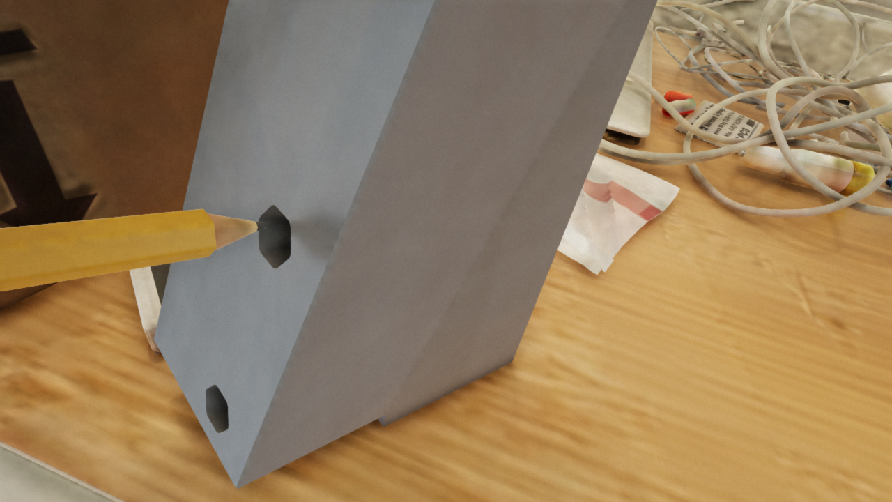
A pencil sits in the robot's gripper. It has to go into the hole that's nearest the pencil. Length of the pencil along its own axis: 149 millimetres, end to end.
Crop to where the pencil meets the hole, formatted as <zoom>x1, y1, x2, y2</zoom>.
<zoom>20, 50, 340, 370</zoom>
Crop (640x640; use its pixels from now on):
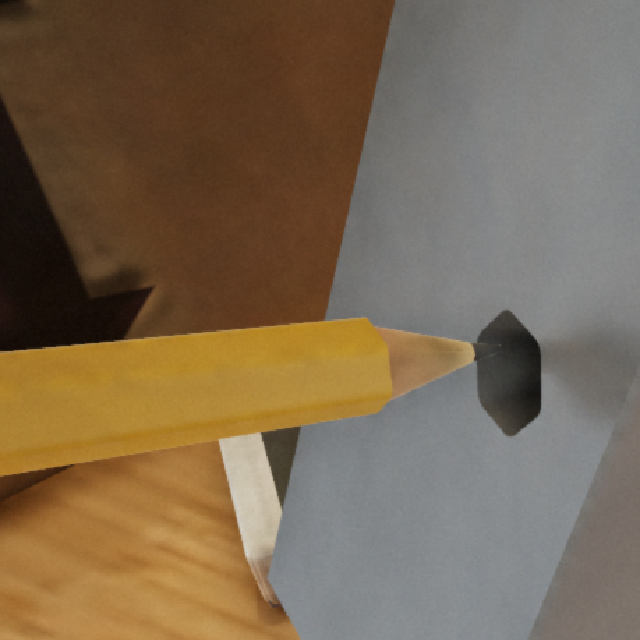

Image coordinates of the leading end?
(501, 348)

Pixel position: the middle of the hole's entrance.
(507, 374)

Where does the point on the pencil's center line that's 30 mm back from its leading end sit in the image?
(103, 399)

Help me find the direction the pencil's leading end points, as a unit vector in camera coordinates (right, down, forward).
[0.66, -0.16, 0.74]

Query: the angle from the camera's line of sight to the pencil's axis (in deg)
61.4°

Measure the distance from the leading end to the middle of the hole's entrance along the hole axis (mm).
1.4 mm

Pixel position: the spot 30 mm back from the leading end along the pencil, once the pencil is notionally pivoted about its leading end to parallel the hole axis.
(104, 374)

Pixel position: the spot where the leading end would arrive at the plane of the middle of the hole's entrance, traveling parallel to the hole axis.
(515, 347)

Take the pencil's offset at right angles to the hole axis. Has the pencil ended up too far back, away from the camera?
No

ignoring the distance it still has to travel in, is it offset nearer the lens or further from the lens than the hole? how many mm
nearer the lens, 1.7 mm

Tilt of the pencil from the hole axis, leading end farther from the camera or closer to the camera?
Closer
